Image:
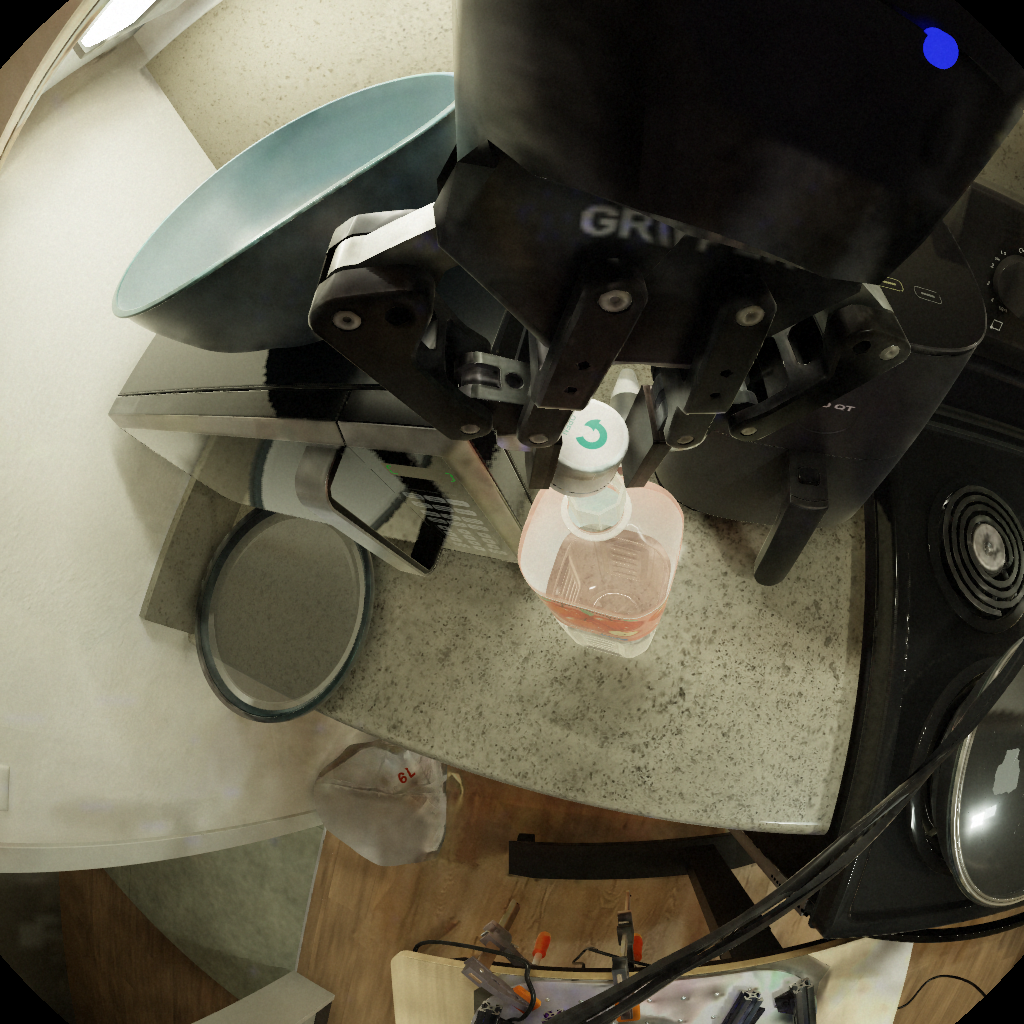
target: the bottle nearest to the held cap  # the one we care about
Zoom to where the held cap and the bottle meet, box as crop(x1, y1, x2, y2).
crop(510, 410, 660, 560)
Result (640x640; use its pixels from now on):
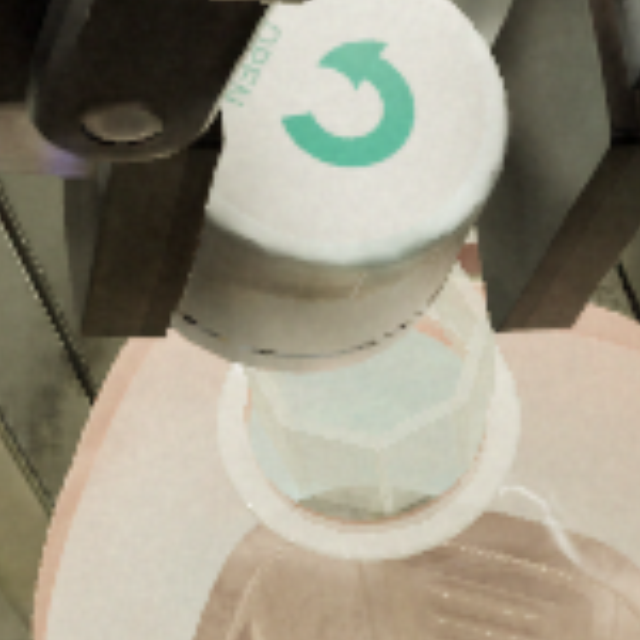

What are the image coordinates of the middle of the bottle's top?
(366, 332)

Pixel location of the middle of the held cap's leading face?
(284, 217)

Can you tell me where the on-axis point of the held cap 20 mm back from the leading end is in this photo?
(322, 114)

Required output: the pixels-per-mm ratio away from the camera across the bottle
9.2

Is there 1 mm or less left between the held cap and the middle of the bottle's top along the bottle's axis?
no

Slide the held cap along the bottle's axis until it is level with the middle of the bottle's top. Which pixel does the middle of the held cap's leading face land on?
(307, 317)

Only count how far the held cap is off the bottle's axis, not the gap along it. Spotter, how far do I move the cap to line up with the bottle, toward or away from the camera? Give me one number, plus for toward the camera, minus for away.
+2.8 mm

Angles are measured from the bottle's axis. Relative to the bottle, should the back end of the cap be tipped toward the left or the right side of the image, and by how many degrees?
Toward the left side, 14 degrees

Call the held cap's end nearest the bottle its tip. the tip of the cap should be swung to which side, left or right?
right

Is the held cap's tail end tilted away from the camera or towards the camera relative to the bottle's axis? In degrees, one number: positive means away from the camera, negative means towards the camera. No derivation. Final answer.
-7

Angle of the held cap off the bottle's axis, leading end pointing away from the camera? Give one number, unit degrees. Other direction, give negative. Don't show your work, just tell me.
7
